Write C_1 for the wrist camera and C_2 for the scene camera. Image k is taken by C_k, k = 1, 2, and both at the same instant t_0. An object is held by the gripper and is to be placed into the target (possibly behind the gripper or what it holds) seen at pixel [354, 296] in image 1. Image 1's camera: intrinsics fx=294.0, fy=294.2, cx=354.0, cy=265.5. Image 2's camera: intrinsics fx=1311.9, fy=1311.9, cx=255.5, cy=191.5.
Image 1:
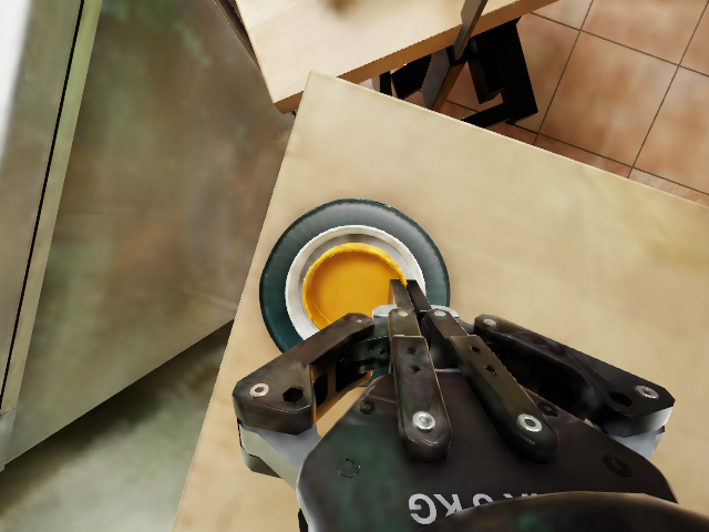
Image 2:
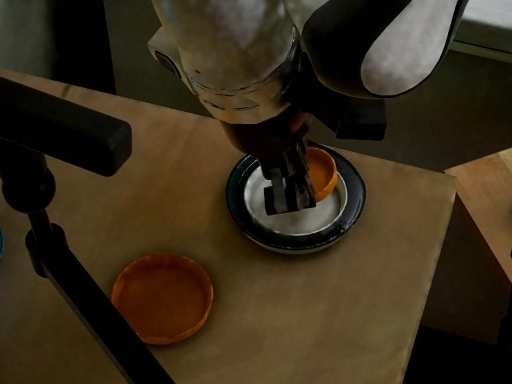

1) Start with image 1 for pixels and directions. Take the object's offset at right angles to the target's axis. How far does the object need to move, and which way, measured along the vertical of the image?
8.9 mm toward the bottom

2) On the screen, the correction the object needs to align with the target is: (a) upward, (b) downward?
(b) downward

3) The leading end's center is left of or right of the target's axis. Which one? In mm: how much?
Right, 2.5 mm

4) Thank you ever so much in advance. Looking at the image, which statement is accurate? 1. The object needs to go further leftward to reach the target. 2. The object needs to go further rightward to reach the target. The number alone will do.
1

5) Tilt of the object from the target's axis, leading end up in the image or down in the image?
Up

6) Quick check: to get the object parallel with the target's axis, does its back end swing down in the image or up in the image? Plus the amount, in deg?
Up, 12.5 degrees
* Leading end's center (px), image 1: [356, 289]
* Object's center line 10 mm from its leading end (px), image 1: [354, 297]
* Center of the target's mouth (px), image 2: [295, 194]
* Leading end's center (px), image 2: [305, 180]
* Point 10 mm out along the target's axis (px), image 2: [295, 187]
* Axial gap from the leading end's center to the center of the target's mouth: 23.0 mm
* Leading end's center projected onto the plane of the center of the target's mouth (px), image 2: [305, 196]
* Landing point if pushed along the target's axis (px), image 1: [357, 283]
